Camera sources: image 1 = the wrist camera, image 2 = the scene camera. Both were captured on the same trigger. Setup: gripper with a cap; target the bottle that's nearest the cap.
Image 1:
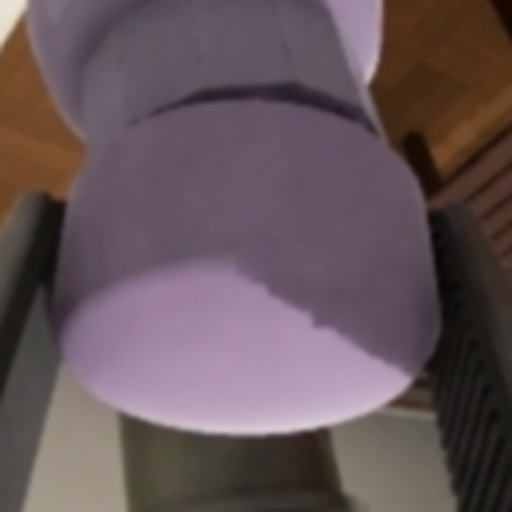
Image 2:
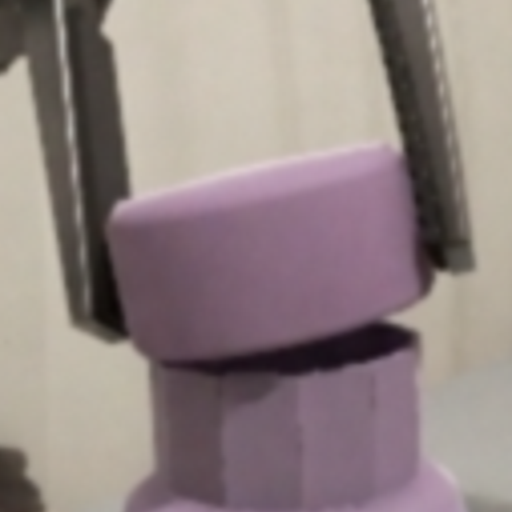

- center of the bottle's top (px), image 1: (240, 191)
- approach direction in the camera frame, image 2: [0.08, 1.00, 0.02]
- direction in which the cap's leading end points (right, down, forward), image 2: [0.23, 0.97, -0.03]
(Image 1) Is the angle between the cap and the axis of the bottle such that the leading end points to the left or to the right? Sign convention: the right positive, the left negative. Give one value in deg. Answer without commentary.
9
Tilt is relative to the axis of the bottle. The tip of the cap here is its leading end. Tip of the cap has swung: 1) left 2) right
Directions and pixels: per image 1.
2
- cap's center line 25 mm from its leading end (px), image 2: (255, 182)
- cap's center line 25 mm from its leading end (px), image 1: (245, 359)
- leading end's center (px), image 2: (284, 317)
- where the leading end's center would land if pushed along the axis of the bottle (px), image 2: (286, 344)
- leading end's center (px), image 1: (245, 216)
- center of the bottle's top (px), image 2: (285, 343)
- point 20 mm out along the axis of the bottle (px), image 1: (260, 297)
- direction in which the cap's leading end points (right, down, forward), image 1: [0.01, -0.73, 0.68]
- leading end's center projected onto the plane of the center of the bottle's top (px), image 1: (240, 192)
